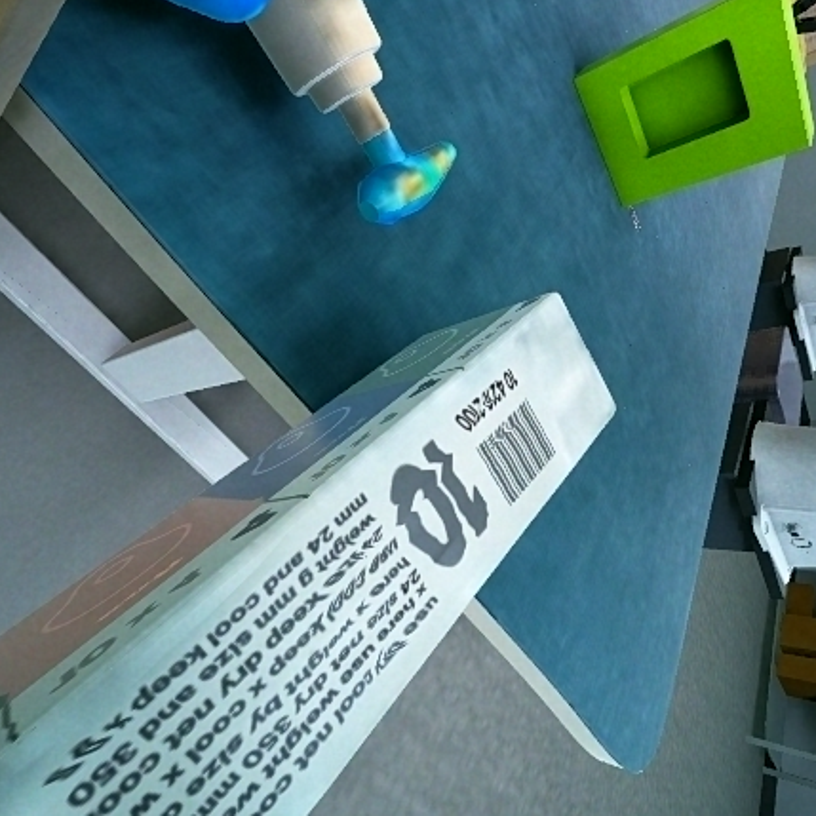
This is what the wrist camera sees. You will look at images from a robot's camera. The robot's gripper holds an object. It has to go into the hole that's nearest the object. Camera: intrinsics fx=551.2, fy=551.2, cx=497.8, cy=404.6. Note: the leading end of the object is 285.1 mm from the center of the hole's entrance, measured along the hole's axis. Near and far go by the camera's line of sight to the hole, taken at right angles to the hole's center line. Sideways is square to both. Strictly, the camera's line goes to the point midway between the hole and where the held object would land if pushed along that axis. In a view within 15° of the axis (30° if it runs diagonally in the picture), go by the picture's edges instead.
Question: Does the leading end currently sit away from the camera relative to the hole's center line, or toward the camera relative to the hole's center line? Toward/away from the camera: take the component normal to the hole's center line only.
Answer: Away

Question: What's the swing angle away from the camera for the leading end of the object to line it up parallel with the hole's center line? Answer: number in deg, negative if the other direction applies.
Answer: -3

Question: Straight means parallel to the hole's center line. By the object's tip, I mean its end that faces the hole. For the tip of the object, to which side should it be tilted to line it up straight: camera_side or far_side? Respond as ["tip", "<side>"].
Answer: ["tip", "camera_side"]

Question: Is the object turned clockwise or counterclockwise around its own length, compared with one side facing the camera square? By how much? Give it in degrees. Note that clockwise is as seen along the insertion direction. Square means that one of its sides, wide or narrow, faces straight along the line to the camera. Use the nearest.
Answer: Clockwise, 22°

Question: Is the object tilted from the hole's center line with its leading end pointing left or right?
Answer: Right

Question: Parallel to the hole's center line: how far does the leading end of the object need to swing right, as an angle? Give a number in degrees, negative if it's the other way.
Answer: -11

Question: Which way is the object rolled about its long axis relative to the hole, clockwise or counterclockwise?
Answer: Counterclockwise
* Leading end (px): [516, 367]
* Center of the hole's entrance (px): [683, 103]
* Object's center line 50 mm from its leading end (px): [437, 441]
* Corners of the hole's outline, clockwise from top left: [618, 89], [731, 36], [751, 119], [643, 160]
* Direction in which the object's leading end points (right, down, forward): [0.55, -0.54, 0.64]
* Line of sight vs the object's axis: 46°
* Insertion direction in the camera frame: [0.41, -0.68, 0.61]
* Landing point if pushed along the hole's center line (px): [673, 113]
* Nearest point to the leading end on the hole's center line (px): [530, 358]
